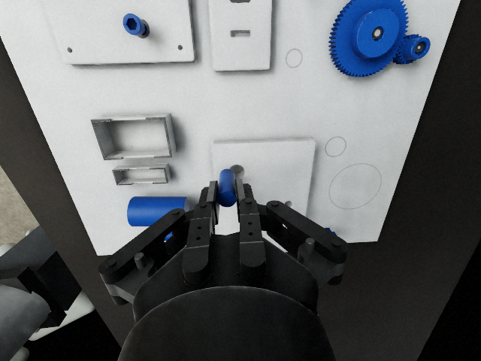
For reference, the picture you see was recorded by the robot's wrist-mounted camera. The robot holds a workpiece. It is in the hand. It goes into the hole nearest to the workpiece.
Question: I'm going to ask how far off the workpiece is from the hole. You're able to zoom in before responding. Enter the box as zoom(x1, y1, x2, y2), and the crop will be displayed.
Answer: zoom(190, 150, 290, 250)
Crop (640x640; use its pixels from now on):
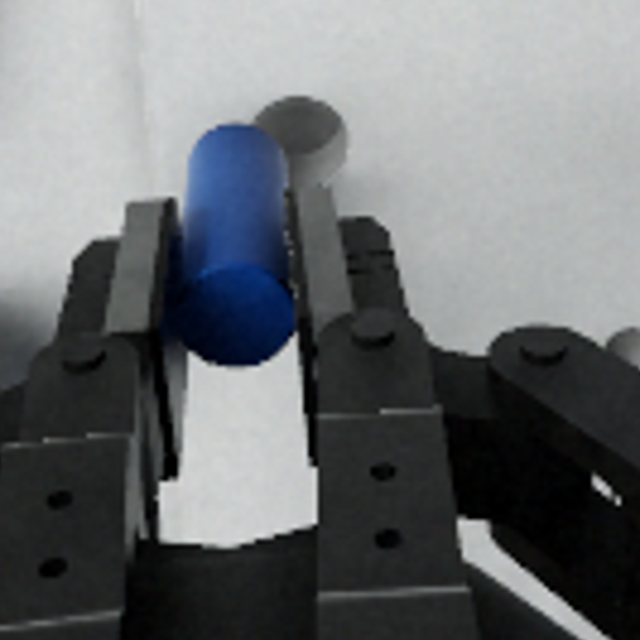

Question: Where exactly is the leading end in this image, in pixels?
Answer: (236, 167)

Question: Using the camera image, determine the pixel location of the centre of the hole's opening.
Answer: (298, 144)

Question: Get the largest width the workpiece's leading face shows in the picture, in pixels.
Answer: 99 px

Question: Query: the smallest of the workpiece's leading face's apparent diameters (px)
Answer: 90 px

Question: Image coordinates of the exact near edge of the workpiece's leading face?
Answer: (235, 121)

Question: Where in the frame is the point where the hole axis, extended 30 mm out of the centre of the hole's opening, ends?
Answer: (303, 229)

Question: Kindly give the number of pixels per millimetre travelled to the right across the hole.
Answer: 6.1

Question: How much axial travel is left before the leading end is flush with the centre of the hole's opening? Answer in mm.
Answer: 2.9 mm

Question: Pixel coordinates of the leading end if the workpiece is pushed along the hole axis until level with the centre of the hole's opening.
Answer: (237, 159)

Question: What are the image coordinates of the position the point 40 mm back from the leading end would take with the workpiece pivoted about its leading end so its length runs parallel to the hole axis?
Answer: (233, 292)

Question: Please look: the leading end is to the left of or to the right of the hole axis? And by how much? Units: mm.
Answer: Left, 10.1 mm

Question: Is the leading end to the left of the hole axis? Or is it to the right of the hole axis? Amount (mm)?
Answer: Left, 10.1 mm

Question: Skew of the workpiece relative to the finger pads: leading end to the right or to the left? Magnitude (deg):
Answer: 0°

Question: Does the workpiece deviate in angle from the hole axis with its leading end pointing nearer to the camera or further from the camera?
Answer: Further

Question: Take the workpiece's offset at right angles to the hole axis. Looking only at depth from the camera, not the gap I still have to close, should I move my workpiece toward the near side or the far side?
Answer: Toward the near side.
